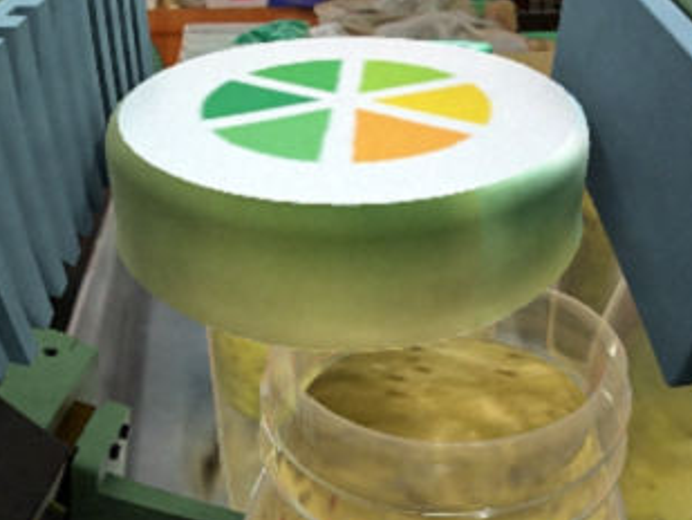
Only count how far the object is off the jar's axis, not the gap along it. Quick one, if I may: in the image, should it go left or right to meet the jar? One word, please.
right
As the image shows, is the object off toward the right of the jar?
No
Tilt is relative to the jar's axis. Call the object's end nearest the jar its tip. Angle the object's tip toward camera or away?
toward
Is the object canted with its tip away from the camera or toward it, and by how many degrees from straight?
Tip away from the camera, 9°
